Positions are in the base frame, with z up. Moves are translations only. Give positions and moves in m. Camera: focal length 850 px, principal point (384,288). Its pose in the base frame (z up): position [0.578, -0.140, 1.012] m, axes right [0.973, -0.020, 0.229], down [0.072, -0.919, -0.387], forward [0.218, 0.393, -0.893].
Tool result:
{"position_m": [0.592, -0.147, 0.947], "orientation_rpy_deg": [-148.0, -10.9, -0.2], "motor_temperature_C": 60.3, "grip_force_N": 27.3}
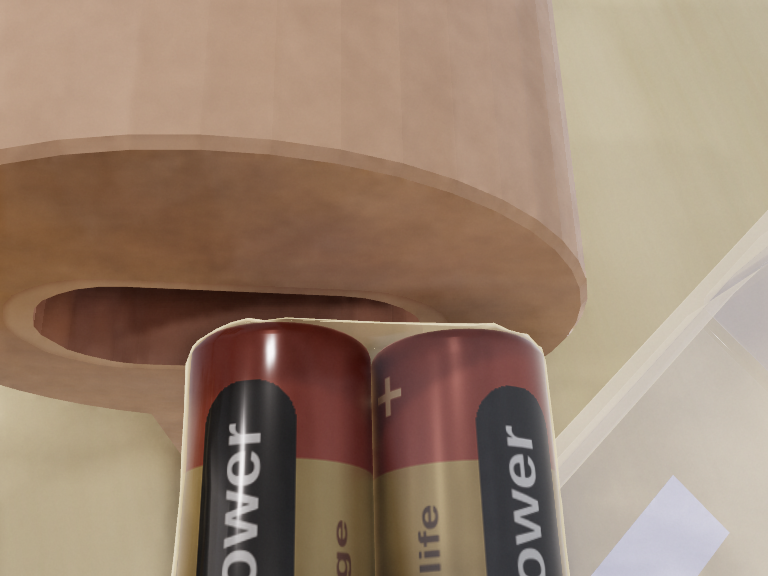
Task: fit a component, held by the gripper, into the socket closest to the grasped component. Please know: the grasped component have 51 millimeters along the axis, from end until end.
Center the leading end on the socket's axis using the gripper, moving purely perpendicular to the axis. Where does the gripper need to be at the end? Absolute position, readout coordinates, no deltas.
[0.581, -0.147, 0.940]

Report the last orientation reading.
[-148.0, -10.9, -0.2]
